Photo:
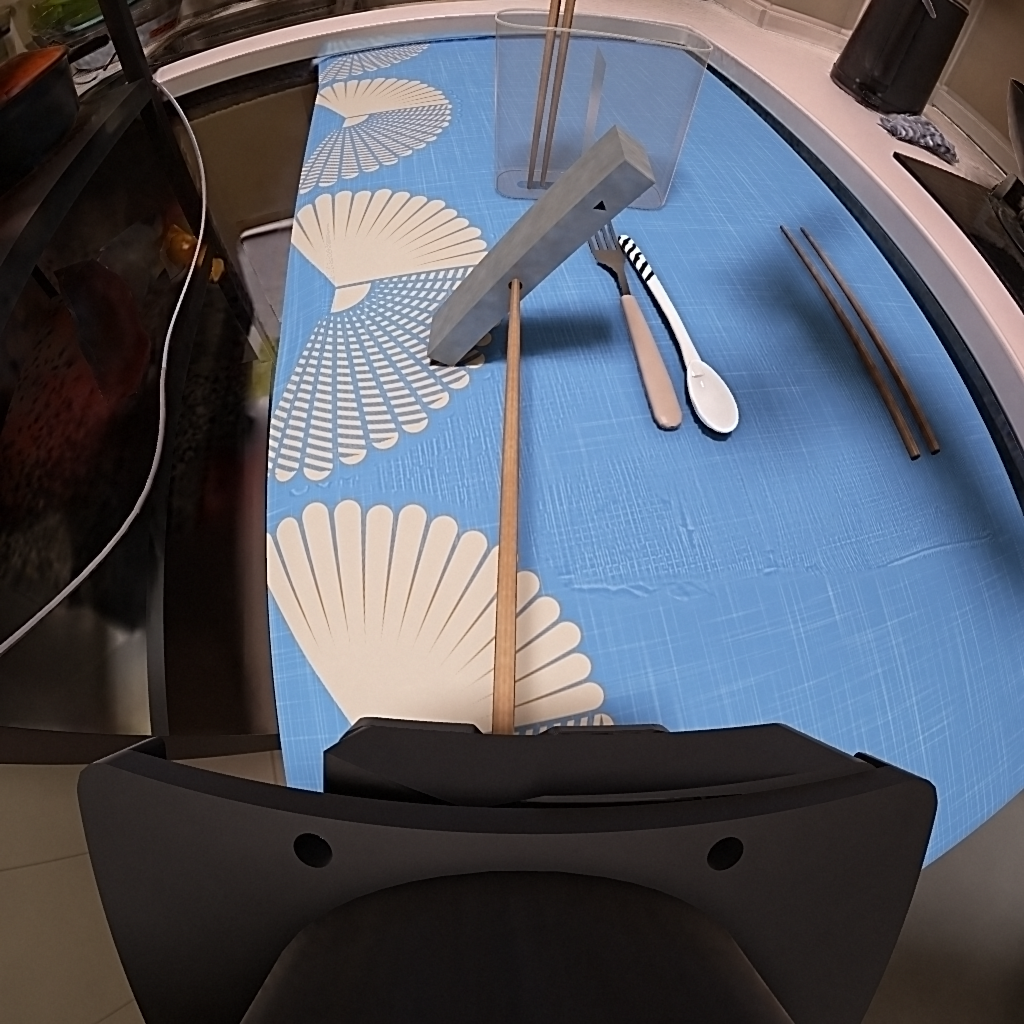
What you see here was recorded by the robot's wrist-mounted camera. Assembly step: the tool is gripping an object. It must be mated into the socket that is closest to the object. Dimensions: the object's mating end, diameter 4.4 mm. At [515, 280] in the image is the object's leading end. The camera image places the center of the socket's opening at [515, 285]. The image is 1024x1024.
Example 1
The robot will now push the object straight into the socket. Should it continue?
No. Tilt the object's tail end 5 deg away from the camera, pivoting on its leading end. Move the object 3.7 mm away from the camera. Then slide it straight in.
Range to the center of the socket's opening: 25.4 cm
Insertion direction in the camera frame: [0.02, -0.93, 0.37]
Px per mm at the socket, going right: 2.1
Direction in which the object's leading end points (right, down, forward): [0.02, -0.89, 0.45]
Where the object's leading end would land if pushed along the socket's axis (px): [515, 280]
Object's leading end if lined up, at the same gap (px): [515, 286]
